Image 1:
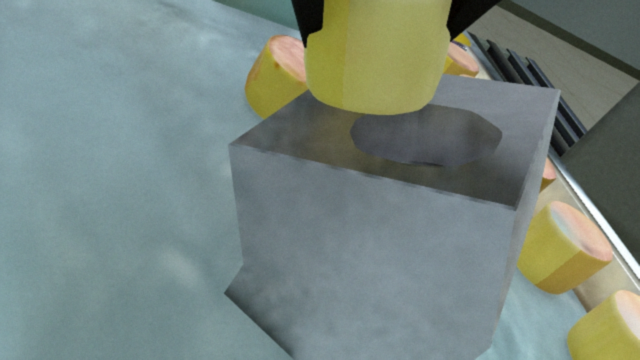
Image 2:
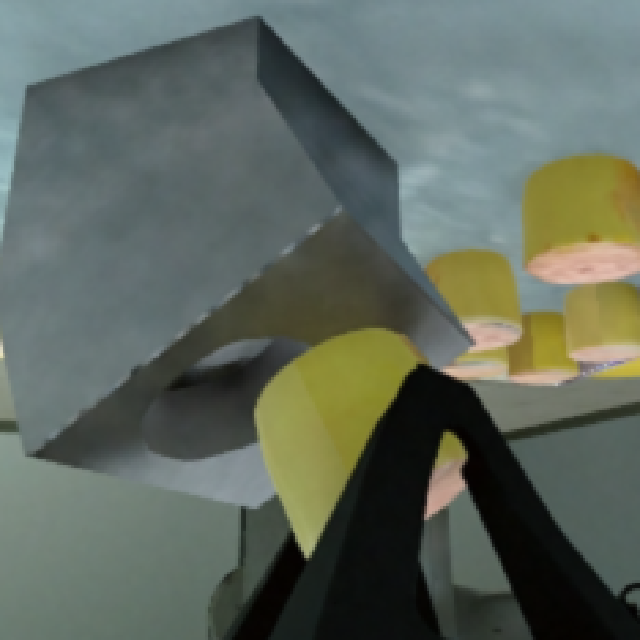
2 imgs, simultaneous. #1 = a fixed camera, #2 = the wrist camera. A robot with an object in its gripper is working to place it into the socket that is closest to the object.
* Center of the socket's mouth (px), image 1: x=424, y=131
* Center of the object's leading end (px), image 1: x=368, y=98
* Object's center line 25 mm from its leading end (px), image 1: x=379, y=8
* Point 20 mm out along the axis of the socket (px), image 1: x=430, y=59
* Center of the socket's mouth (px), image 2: x=234, y=402
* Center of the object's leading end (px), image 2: x=328, y=372
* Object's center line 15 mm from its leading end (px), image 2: x=360, y=434
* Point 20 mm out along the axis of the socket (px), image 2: x=270, y=485
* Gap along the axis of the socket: 4.2 mm
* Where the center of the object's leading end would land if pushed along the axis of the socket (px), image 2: x=320, y=357
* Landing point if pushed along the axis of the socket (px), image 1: x=368, y=111
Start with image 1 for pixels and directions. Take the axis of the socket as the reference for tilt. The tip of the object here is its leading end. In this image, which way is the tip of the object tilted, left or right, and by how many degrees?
Left, 5 degrees
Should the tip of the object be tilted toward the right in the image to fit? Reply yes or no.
yes
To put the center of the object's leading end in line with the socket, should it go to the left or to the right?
Right
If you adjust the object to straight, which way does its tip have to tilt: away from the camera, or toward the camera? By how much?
Away from the camera, 5 degrees
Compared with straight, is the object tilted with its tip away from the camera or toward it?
It's tilted with its tip toward the camera.
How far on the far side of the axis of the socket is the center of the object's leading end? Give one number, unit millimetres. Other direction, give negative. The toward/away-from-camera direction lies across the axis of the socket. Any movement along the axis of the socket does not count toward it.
+12.3
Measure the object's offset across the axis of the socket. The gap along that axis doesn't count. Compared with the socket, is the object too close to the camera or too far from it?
Too far
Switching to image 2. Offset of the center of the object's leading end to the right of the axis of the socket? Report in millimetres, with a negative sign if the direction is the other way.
+20.0
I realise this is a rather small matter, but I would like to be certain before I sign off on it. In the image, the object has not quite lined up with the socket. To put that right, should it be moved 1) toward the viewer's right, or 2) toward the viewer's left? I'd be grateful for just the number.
2
